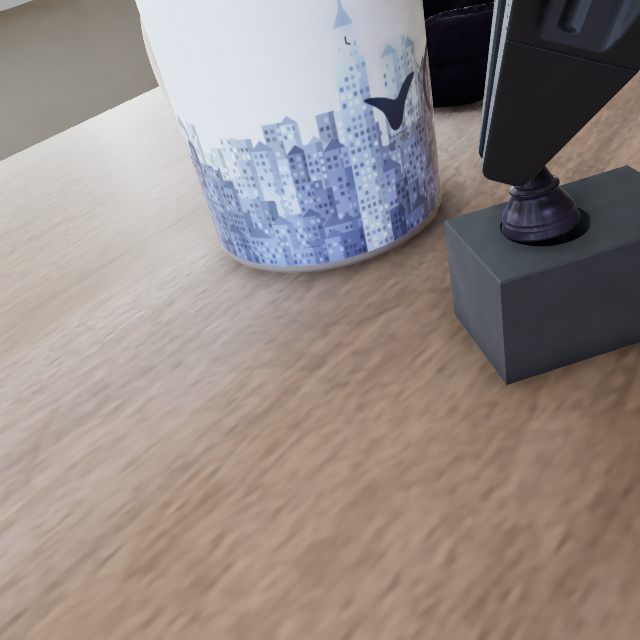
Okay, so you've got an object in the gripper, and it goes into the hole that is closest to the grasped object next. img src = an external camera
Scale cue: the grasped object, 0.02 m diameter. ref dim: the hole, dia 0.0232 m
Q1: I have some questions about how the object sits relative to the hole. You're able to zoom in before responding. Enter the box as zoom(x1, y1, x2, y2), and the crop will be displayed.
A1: zoom(450, 130, 620, 300)
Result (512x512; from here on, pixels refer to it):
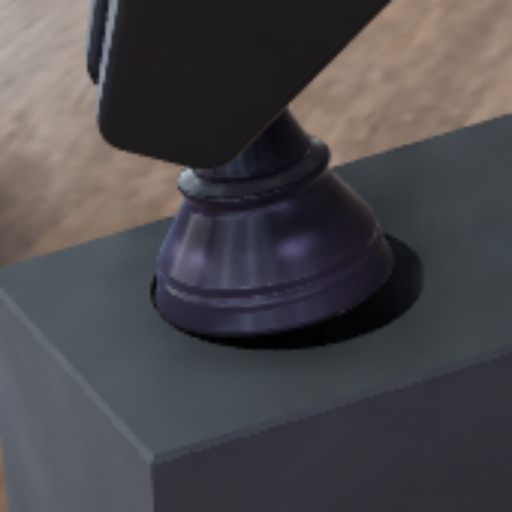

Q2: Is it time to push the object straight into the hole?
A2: No. Tilt the object's upper end 7 deg right and 3 deg closer to the camera, pivoting on its bottom. Move the object 1.1 mm right and 2.2 mm farther from the camera. Then push it straight in.

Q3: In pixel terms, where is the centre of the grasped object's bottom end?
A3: (272,281)

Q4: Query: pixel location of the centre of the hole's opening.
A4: (285,281)

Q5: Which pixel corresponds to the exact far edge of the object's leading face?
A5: (272,232)

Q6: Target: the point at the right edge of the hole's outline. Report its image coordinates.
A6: (425,273)

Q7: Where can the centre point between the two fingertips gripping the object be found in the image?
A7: (160,132)

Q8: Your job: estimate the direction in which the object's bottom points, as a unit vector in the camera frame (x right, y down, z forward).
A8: [0.31, 0.82, 0.48]

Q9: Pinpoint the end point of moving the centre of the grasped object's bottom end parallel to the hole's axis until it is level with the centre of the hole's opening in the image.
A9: (272,294)

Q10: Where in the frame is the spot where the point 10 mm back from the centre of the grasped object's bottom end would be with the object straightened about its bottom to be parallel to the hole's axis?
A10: (269,178)
